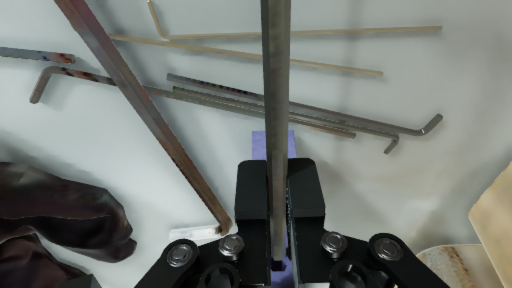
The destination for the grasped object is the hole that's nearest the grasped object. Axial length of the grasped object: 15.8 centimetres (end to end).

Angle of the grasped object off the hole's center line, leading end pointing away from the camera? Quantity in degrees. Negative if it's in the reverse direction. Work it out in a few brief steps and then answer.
Leading end at (277, 255)
50 mm back along its center line: (276, 138)
If it were straight, that would be at (282, 155)
The difference has a component of 18.2 px away from the camera
At about 3.22 px/mm, that's 18.2 / 3.22 = 5.7 mm
Its back end leans asin(5.7 / 50) = 7° that way, so its leading end points towards the camera
Final answer: -7
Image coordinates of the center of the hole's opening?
(277, 260)
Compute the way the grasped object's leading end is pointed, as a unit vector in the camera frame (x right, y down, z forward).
[0.05, 0.77, 0.63]
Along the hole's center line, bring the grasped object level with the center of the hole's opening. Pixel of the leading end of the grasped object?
(277, 260)
